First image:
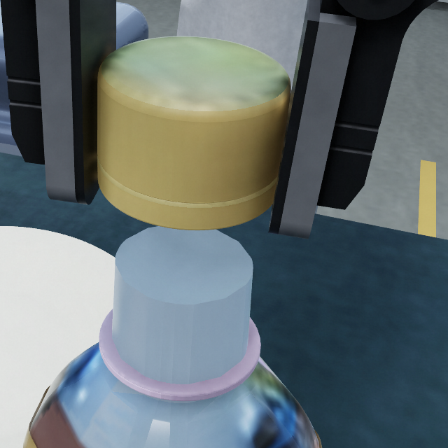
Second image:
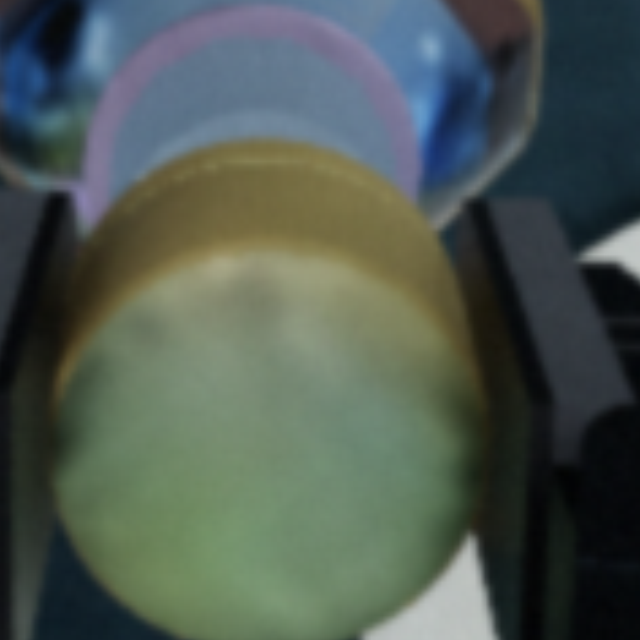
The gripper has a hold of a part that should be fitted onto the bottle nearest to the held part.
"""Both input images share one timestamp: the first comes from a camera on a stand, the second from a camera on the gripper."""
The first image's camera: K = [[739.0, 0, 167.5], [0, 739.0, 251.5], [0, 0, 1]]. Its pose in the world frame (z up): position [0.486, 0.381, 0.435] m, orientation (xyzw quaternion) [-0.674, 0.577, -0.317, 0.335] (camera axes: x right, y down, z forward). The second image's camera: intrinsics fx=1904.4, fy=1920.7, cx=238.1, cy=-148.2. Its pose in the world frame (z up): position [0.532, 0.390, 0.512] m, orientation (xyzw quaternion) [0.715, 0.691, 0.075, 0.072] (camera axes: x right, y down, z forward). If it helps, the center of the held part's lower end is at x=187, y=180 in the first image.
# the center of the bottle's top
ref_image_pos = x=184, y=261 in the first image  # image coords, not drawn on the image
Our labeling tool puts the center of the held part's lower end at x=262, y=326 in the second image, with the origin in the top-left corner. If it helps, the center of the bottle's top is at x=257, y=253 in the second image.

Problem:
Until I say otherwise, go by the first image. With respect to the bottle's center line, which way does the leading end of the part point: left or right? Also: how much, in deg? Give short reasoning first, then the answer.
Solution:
Leading end at x=187, y=180
20 mm back along its center line: x=195, y=74
If it were straight, that would be at x=194, y=73
The difference has a component of 1.0 px right
At about 6.14 px/mm, that's 1.0 / 6.14 = 0.2 mm
Its rear end leans asin(0.2 / 20) = 1° that way, so its leading end points left
So: left, 1°
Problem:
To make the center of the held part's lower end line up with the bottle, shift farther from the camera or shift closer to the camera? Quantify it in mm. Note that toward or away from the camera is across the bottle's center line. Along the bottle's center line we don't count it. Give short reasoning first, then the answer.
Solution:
The first image: leading end at x=187, y=180, bottle at x=184, y=261
The second image: leading end at x=262, y=326, bottle at x=257, y=253
Let g be the gap along the axis, d the offset away from the first image's camera, and s the offset to the right in the first image
s ≈ -0.3 mm
In the first image it looks 14.4 mm out along the axis: 0.81 g + 0.58 d = 14.4
In the second image it looks 5.8 mm out along the axis: 0.4 g + 0.91 d + 0.06 s = 5.8
Solving: g = 19.3 mm, d = -2.1 mm
So: farther, 2.1 mm
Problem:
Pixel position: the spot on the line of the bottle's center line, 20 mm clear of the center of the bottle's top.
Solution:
x=190, y=171
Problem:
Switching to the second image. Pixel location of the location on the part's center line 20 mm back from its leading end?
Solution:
x=266, y=451
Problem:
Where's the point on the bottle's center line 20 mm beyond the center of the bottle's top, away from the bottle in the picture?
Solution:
x=262, y=356
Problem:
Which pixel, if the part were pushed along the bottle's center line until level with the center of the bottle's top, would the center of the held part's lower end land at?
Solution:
x=258, y=231
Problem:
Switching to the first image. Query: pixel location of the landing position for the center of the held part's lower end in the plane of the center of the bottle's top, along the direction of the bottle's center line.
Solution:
x=182, y=267
